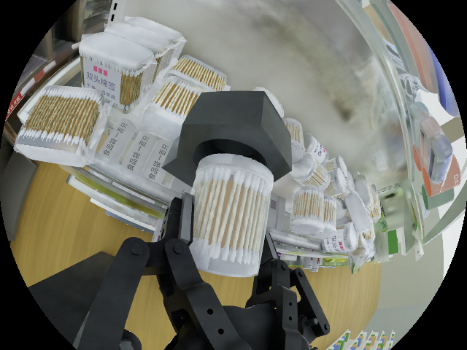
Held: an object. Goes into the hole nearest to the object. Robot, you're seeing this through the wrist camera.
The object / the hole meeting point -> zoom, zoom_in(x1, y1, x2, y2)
zoom_in(140, 120, 330, 310)
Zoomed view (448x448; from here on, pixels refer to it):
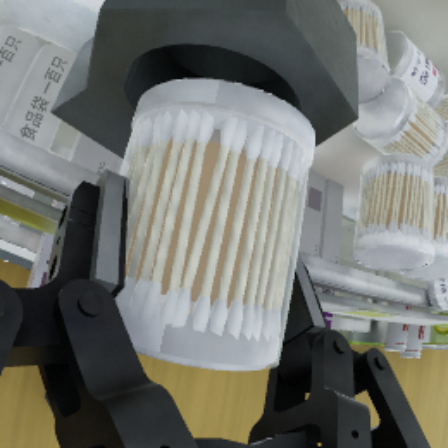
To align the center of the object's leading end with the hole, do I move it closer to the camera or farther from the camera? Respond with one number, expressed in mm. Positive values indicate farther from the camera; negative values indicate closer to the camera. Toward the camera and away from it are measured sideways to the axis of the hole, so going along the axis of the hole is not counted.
-2.6
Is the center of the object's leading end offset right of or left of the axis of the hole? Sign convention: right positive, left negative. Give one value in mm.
6.5
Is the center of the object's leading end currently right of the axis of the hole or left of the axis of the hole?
Right
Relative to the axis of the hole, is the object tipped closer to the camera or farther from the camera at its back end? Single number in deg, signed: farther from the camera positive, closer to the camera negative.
5
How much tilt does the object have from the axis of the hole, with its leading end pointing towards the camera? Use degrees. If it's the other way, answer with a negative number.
5
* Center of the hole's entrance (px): (209, 106)
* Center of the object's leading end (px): (225, 127)
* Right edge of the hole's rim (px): (297, 126)
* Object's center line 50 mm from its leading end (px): (192, 279)
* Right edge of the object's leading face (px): (310, 147)
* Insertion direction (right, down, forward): [0.18, -0.85, 0.49]
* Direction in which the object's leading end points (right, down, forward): [0.19, -0.88, 0.42]
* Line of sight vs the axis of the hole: 57 deg
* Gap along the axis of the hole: 5.1 mm
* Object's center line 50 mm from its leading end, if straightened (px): (193, 278)
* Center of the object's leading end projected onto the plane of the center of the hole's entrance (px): (227, 115)
